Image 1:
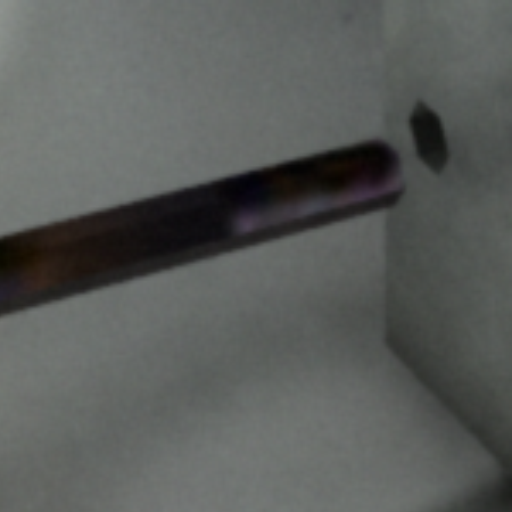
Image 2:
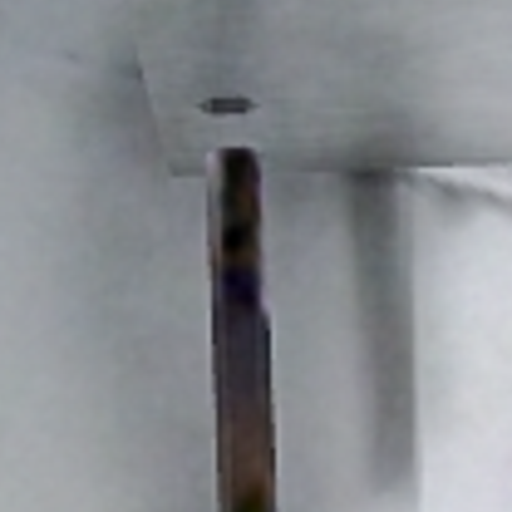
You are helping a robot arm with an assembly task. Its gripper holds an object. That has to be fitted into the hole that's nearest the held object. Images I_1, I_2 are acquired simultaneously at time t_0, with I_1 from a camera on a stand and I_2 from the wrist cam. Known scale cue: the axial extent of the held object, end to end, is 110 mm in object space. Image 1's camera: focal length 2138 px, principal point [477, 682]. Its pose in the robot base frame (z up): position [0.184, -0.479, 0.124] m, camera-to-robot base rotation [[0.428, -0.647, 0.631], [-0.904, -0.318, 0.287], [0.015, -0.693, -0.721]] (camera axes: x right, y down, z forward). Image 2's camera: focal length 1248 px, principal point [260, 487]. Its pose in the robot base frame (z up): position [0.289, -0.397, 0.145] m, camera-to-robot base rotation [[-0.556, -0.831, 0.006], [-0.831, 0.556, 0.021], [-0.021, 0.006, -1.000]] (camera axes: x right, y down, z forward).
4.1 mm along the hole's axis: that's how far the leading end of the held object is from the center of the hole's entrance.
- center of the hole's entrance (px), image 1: [428, 137]
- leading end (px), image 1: [388, 171]
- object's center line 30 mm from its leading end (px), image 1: [44, 264]
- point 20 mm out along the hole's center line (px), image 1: [209, 211]
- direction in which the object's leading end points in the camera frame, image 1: [0.83, -0.34, 0.44]
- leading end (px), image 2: [233, 154]
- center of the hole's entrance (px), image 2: [228, 106]
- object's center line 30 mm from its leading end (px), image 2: [246, 473]
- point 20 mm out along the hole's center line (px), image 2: [236, 322]
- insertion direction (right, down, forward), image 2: [-0.04, -1.00, -0.01]
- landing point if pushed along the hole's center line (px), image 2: [232, 111]
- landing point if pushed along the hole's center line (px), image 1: [431, 156]
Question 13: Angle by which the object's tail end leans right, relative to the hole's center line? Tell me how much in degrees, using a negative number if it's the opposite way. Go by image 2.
0
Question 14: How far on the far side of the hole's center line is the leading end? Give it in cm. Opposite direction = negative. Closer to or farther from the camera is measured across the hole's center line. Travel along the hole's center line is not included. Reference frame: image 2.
0.2
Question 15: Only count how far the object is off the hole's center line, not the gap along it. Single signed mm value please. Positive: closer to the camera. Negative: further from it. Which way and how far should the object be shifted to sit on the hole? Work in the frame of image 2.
2
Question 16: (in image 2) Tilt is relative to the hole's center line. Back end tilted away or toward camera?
toward
